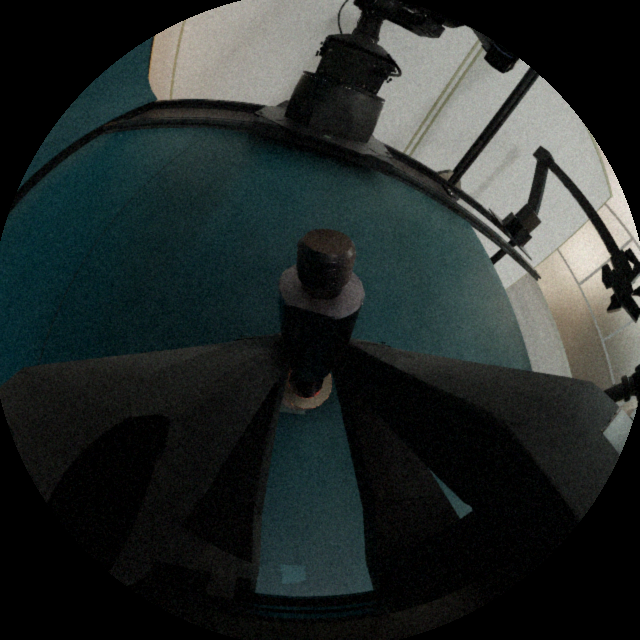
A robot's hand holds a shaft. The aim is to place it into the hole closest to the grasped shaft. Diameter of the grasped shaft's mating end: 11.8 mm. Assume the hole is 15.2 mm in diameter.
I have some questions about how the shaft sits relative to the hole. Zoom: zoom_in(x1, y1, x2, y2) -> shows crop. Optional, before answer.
zoom_in(260, 310, 380, 430)
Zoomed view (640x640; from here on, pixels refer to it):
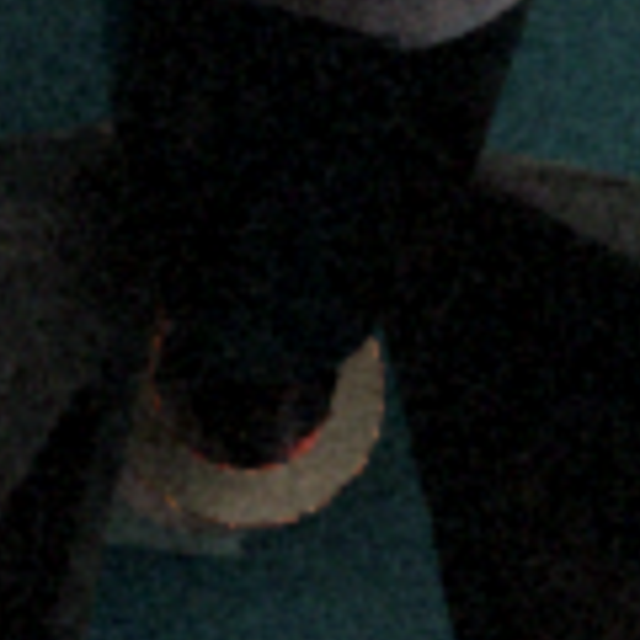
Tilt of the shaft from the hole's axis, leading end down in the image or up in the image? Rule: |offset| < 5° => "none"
down
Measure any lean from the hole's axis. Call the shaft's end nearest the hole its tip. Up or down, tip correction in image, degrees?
Up 10°
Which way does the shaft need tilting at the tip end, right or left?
Left
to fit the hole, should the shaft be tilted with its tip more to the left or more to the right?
left
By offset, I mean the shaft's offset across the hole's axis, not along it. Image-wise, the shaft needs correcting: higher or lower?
Higher
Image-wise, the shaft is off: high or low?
Low
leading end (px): (259, 392)
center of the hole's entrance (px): (244, 378)
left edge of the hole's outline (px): (153, 369)
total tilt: 17°
